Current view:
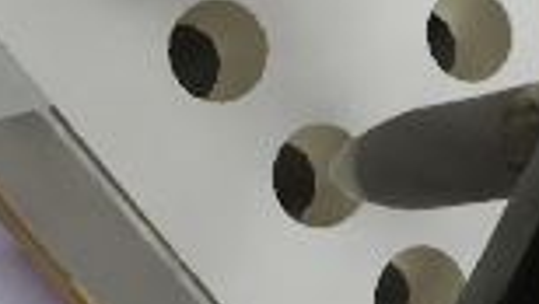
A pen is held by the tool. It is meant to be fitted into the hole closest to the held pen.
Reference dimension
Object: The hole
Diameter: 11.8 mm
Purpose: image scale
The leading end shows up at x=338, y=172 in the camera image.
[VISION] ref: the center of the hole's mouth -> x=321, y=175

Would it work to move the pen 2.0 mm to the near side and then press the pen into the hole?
Yes. It's already straight, so go ahead.
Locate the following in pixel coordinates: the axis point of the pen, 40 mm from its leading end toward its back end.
x=501, y=145
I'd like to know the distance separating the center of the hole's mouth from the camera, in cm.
23.3 cm
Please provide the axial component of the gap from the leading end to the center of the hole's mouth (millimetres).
0.2 mm
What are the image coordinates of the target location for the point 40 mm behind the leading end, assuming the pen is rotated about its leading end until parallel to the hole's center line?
x=492, y=142
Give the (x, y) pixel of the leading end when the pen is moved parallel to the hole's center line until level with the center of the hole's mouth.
x=338, y=172
